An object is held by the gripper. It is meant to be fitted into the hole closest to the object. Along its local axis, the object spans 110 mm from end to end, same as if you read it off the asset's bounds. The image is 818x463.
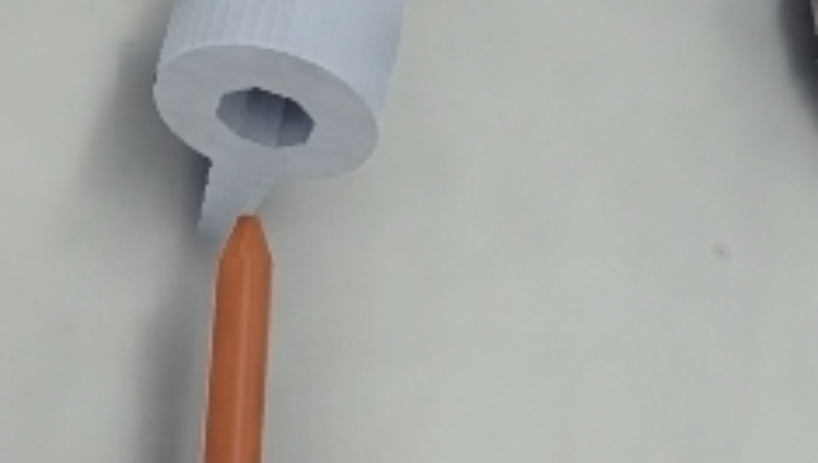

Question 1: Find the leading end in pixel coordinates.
(248, 218)
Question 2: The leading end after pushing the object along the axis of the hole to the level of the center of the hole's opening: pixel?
(265, 148)
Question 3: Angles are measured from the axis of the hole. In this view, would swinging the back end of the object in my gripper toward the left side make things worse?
No
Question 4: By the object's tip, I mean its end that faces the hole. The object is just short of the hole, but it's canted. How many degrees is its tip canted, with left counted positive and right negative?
+9°
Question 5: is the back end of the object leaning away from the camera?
yes
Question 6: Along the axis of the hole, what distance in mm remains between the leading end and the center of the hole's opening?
9.9 mm
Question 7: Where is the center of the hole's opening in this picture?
(265, 119)
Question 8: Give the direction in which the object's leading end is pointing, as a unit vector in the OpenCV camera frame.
[0.06, -0.98, 0.20]
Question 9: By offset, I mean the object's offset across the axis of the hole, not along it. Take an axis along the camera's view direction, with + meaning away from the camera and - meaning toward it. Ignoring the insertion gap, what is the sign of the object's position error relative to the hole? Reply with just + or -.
+
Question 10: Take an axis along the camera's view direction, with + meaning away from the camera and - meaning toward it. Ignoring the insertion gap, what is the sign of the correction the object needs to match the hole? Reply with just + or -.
-
